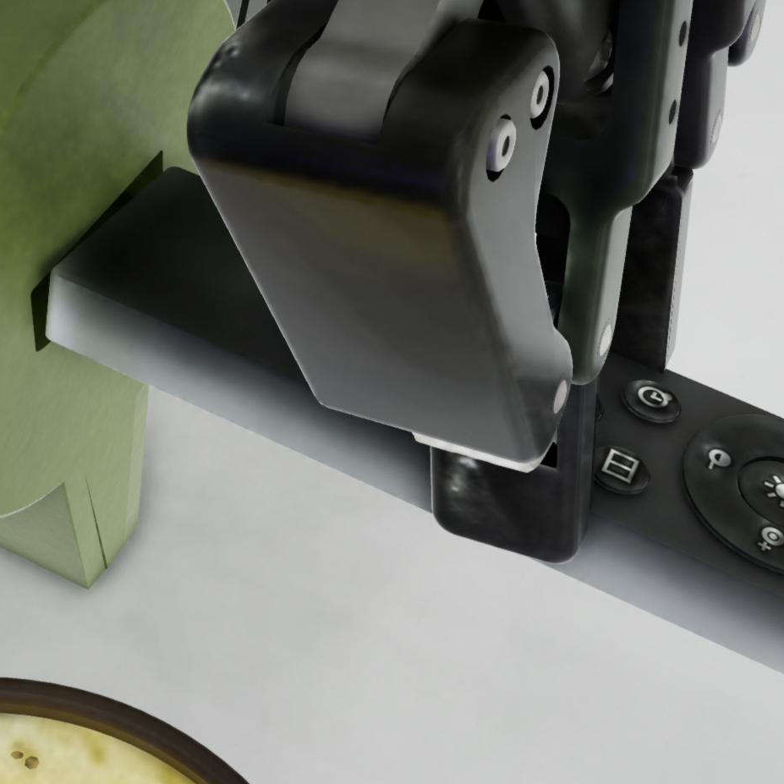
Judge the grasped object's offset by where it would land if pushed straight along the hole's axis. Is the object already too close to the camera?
Yes

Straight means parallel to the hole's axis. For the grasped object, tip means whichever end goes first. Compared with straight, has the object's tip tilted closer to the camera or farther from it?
Closer to the camera.

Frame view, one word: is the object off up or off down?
up

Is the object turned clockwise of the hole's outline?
Yes.

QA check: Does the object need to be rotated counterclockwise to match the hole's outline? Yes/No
Yes
